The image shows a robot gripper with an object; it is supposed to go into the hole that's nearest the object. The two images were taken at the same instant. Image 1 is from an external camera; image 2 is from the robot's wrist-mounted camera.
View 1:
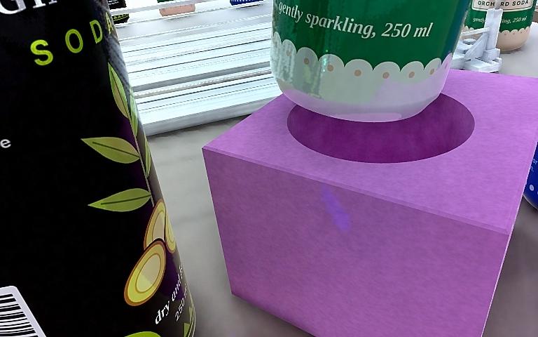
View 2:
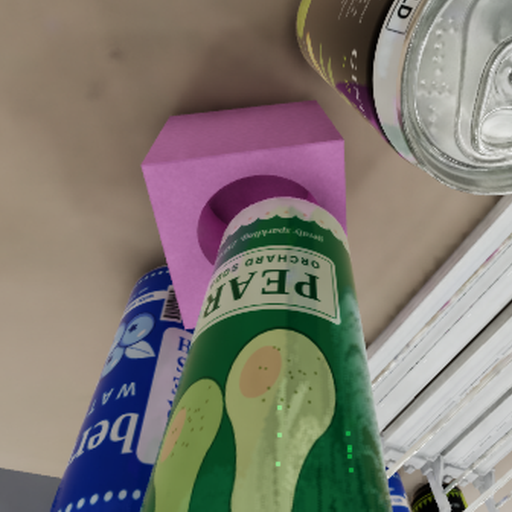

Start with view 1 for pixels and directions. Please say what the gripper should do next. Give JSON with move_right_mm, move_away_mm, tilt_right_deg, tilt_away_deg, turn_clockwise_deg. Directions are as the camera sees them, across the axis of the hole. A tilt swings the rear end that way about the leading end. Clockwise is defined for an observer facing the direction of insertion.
{"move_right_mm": 7.8, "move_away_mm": -6.0, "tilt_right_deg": -9, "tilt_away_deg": 1, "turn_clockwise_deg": 0}

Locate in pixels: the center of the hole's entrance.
(376, 116)

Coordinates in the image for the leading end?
(351, 88)

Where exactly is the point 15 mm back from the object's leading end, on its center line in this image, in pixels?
(359, 41)

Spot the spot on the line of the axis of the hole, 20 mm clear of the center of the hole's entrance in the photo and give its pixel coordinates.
(379, 51)

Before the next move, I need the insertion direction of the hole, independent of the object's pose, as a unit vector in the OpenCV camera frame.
[0.09, 0.84, 0.53]

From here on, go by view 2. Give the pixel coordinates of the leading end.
(285, 241)

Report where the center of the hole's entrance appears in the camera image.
(261, 231)

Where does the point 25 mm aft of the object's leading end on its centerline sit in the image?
(282, 287)

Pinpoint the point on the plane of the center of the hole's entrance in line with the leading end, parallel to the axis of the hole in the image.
(284, 232)

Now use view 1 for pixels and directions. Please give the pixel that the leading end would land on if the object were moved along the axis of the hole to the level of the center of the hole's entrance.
(351, 108)

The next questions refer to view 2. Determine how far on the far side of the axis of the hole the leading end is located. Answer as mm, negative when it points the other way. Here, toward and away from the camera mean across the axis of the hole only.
3
